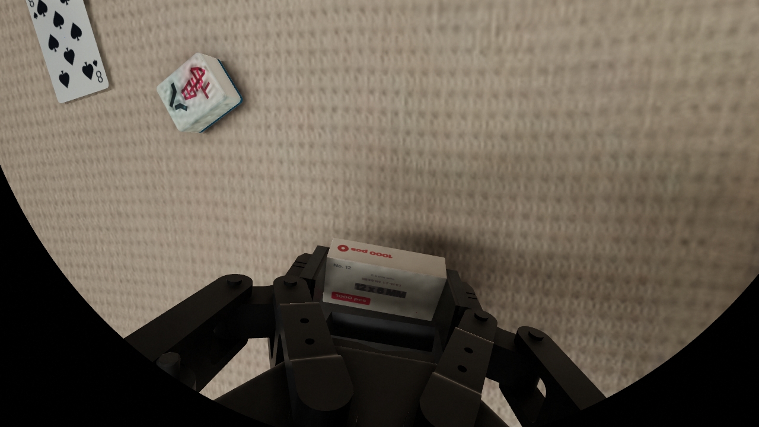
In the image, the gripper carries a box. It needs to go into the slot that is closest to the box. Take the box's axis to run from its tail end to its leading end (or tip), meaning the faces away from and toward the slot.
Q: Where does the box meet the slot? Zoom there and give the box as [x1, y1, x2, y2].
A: [290, 180, 500, 390]
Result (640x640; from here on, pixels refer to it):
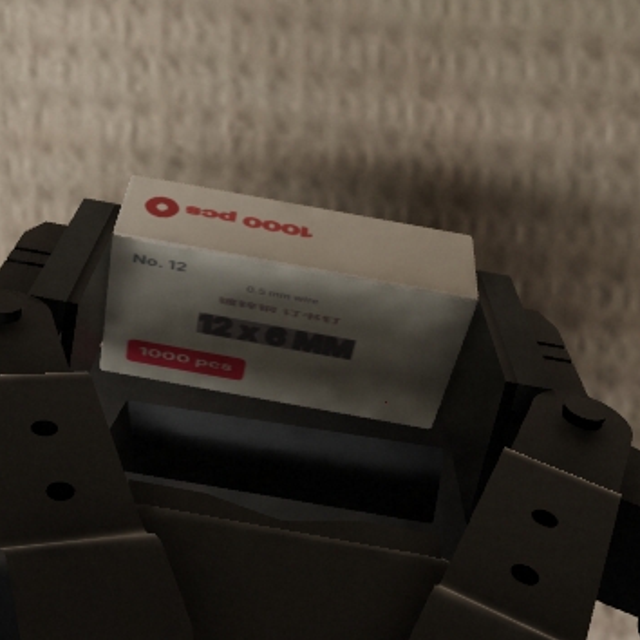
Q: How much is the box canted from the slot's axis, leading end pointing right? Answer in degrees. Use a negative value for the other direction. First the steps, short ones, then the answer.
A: Leading end at (269, 366)
20 mm back along its center line: (288, 281)
If it were straight, that would be at (264, 267)
The difference has a component of 23.8 px right
At about 6.25 px/mm, that's 23.8 / 6.25 = 3.8 mm
Its tail end leans asin(3.8 / 20) = 11° that way, so its leading end points left
Answer: -11
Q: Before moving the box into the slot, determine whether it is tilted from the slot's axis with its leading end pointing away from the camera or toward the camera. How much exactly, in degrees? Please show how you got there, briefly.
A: If it were straight, the box would be seen about 51° from end-on
It's seen about 42° from end-on
Its tail end leans 51 - 42 = 9° toward the camera, so its leading end points away from the camera
Answer: Away, 9°
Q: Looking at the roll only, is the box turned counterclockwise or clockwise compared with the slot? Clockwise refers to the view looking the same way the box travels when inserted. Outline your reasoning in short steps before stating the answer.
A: Across its leading end, its midline runs from (108, 337) to (429, 395)
Matched to the slot, that would run from (117, 317) to (428, 417)
So it's rolled about 10° counterclockwise
Answer: Counterclockwise
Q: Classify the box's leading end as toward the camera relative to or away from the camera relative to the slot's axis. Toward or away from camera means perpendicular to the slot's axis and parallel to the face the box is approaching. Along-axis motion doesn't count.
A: Away
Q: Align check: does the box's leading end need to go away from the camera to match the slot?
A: No
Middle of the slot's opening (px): (267, 457)
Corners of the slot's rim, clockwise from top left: (126, 400), (445, 448), (432, 524), (89, 465)
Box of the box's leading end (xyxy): [98, 306, 431, 431]
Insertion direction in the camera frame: [0.04, 0.91, 0.42]
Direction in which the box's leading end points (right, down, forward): [-0.15, 0.82, 0.55]
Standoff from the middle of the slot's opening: 10.4 mm
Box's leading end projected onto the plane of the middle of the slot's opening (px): (272, 414)
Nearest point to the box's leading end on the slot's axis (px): (264, 407)
